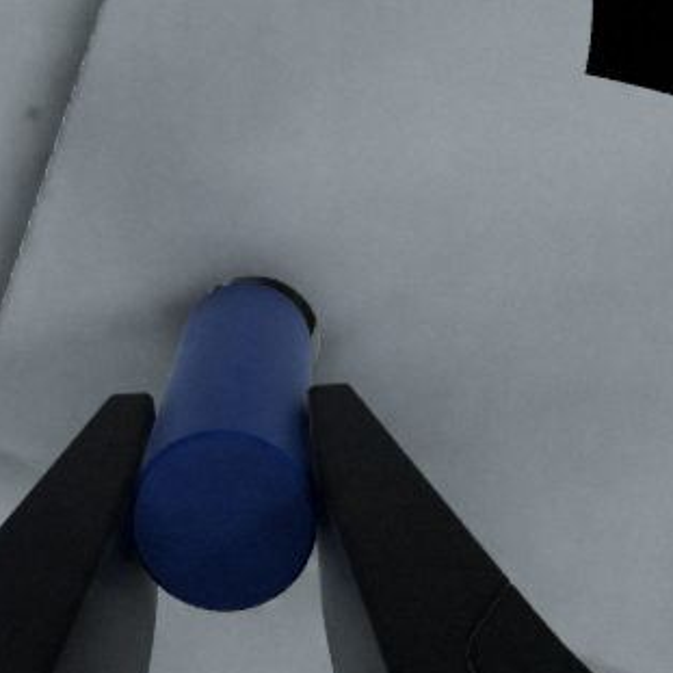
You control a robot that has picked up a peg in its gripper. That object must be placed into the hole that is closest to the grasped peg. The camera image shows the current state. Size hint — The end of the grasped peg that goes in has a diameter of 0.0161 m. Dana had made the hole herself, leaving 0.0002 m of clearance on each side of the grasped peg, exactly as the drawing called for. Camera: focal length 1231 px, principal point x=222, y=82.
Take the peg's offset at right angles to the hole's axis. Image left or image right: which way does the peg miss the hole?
Image left
